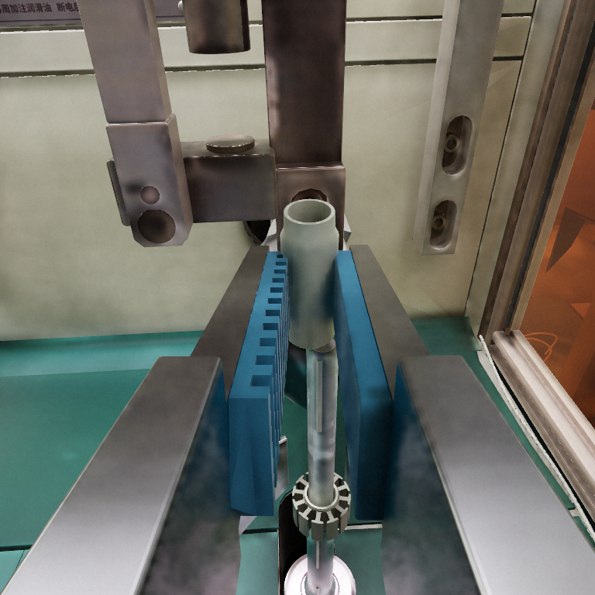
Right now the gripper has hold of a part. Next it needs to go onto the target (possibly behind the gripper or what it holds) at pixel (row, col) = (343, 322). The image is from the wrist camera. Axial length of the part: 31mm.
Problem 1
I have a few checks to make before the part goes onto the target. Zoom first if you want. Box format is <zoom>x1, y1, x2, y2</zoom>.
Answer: <zoom>240, 160, 460, 380</zoom>
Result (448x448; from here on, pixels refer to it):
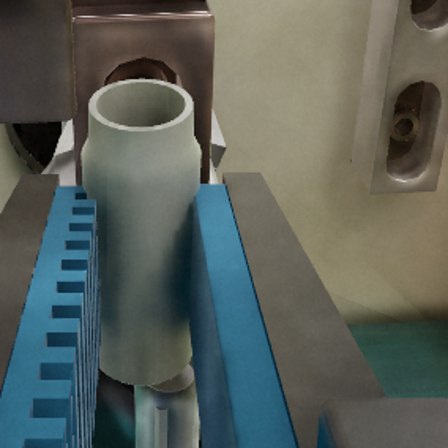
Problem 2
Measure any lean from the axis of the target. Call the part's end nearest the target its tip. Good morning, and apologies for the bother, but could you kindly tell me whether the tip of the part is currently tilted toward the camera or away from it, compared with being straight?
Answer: Away
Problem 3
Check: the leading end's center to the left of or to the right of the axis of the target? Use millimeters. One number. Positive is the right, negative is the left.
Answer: -3
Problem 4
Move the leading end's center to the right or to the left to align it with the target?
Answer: Right
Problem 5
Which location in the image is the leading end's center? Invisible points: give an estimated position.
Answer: (142, 351)
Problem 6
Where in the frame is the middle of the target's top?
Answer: (168, 373)
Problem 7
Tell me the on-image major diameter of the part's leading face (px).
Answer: 100 px
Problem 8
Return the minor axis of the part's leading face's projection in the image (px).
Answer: 71 px
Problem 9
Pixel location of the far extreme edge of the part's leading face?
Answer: (142, 317)
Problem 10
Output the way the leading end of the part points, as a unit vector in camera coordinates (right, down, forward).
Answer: [0.02, 0.76, 0.65]
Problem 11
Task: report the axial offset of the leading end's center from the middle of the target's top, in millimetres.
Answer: 3 mm
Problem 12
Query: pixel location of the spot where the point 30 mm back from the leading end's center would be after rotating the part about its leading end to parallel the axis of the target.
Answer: (139, 92)
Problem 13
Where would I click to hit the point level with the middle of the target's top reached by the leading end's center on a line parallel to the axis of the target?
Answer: (142, 373)
